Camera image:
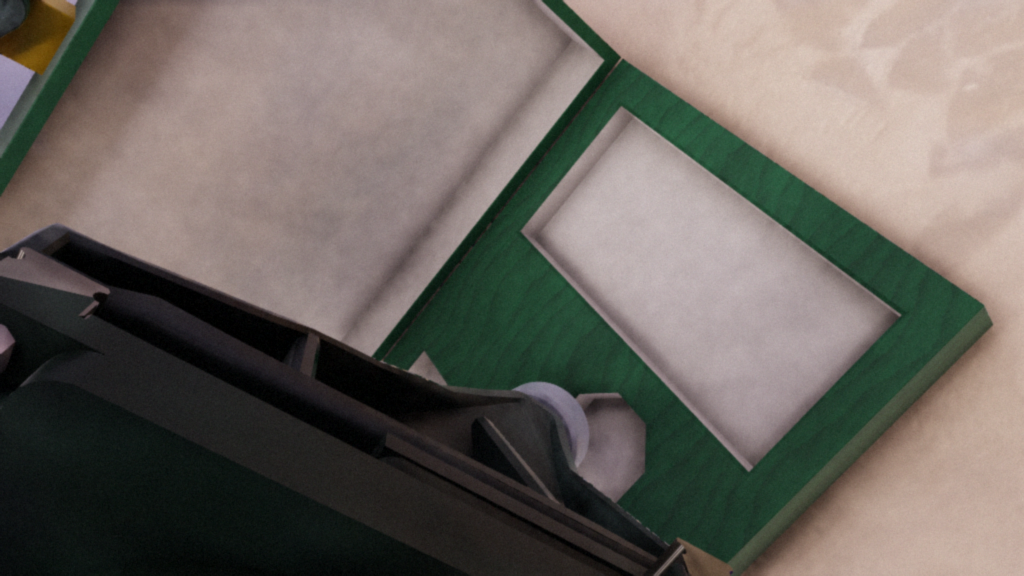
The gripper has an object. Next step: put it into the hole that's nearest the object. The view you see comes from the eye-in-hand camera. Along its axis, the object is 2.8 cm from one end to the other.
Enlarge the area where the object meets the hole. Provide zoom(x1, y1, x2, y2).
zoom(450, 320, 670, 540)
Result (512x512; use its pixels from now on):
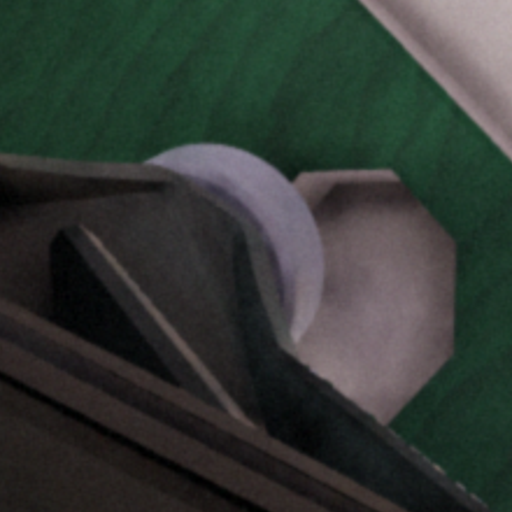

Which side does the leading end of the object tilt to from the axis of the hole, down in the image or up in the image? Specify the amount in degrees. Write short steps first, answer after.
Leading end at [215, 256]
10 mm back along its center line: [184, 278]
If it were straight, that would be at [163, 244]
The difference has a component of 28.5 px down in the image
At about 9.4 px/mm, that's 28.5 / 9.4 = 3.0 mm
Its rear end leans asin(3.0 / 10) = 17° that way, so its leading end points up in the image
Final answer: 17° up

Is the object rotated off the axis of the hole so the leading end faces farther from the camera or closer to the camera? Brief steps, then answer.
Leading end at [215, 256]
10 mm back along its center line: [184, 278]
If it were straight, that would be at [163, 244]
The difference has a component of 22.0 px closer to the camera
At about 7.47 px/mm, that's 22.0 / 7.47 = 2.9 mm
Its rear end leans asin(2.9 / 10) = 17° that way, so its leading end points farther from the camera
Final answer: farther

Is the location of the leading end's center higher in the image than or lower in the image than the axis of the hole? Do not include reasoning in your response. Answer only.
higher

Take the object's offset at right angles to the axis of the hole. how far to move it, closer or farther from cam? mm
closer, 9.4 mm

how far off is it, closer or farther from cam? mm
farther, 9.4 mm

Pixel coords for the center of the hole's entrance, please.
[335, 295]

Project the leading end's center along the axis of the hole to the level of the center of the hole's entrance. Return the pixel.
[271, 268]
